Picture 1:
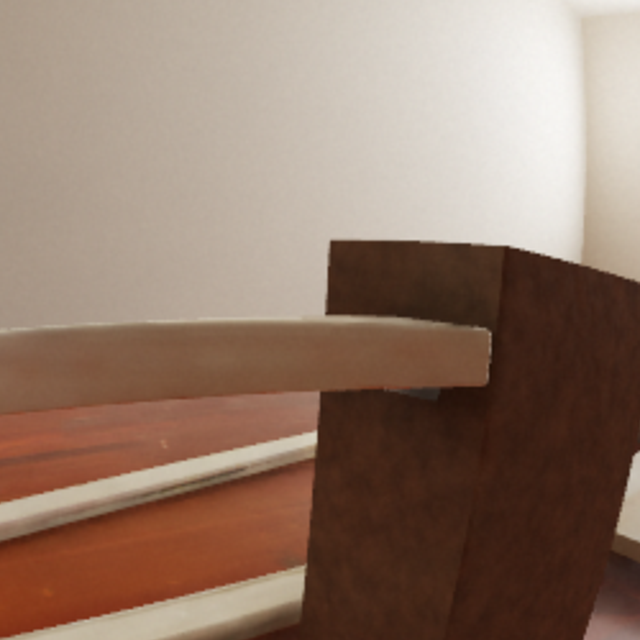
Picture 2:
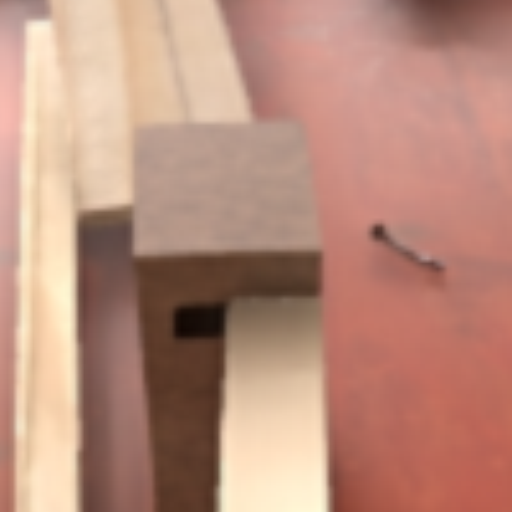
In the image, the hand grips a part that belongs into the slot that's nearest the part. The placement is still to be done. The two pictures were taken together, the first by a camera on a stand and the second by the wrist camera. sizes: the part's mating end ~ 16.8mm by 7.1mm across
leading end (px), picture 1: (441, 349)
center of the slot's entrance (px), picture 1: (391, 361)
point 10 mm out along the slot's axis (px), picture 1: (330, 362)
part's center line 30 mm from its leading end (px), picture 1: (204, 349)
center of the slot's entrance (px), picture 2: (224, 320)
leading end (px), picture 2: (275, 308)
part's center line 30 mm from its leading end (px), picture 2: (274, 424)
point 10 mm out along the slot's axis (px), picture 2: (227, 357)
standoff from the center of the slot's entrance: 0.3 mm
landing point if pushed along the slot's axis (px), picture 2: (275, 307)
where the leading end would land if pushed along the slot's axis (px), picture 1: (443, 349)

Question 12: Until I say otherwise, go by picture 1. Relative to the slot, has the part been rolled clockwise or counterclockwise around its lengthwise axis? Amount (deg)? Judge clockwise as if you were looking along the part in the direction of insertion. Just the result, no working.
counterclockwise, 2°

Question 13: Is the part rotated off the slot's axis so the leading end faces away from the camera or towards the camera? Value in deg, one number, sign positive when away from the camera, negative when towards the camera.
-3

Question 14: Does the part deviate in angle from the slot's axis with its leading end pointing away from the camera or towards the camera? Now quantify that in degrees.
towards, 3°

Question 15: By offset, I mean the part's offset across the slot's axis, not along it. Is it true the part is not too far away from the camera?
Yes

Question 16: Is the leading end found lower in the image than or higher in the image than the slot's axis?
higher

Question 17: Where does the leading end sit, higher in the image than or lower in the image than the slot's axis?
higher
